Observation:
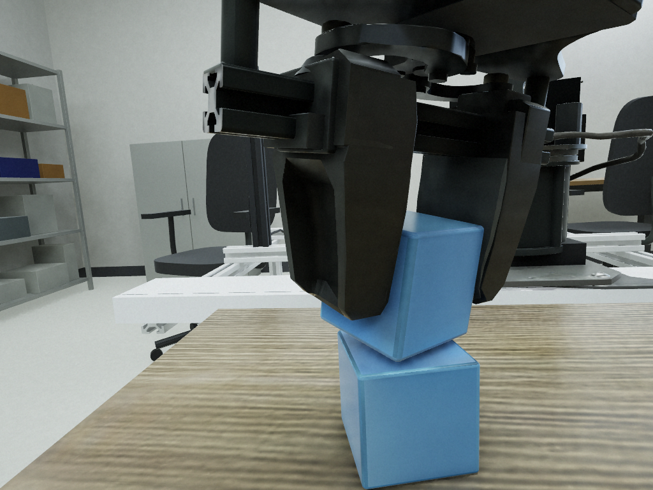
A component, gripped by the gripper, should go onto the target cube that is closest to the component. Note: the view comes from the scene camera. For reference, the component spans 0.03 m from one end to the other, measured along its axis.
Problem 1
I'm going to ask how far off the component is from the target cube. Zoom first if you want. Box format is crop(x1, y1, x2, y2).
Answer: crop(220, 190, 470, 440)
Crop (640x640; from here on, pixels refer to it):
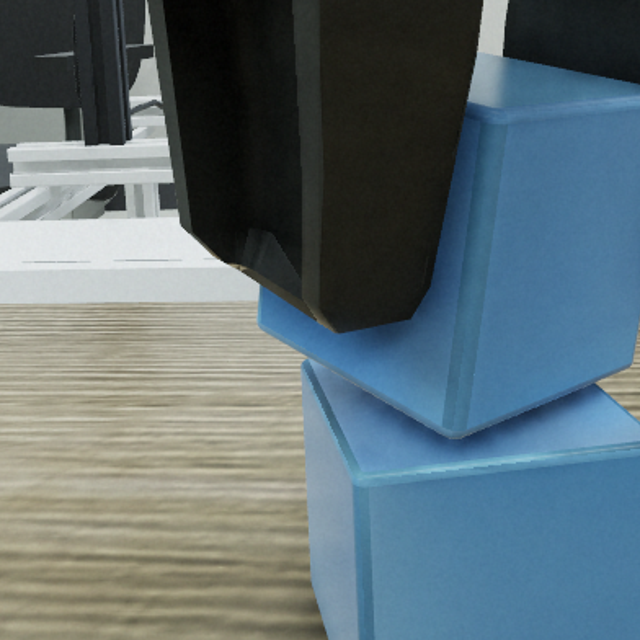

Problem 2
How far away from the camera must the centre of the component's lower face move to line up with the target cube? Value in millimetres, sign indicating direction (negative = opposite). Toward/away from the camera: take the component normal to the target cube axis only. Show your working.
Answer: Lower end at (441, 349), target cube at (462, 394)
Gap along the axis ≈ 4.1 mm
Pushed straight on, it lands at (442, 386)
Its miss has a component of 7.5 px further from the camera
Scale that way ≈ 3.8 px/mm
Offset = 7.5 / 3.8 = 2.0 mm
=> -2.0

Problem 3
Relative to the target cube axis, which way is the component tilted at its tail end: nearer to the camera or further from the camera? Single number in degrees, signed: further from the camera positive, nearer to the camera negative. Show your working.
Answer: If it were straight, the component would be seen about 69° from end-on
It's seen about 66° from end-on
Its tail end leans 69 - 66 = 3° nearer to the camera, so its lower end points further from the camera
=> -3

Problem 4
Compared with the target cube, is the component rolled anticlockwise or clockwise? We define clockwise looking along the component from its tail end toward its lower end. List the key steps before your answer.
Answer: Across its lower end, its midline runs from (348, 303) to (554, 405)
Matched to the target cube, that would run from (406, 297) to (486, 416)
So it's rolled about 32° anticlockwise
=> anticlockwise

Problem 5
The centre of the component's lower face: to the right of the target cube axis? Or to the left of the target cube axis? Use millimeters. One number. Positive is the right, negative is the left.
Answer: -2.1

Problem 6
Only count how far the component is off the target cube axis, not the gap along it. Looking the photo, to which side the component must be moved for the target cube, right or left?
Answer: Right

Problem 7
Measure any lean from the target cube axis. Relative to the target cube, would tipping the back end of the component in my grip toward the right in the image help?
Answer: No

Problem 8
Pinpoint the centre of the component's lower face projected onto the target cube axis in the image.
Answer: (461, 356)
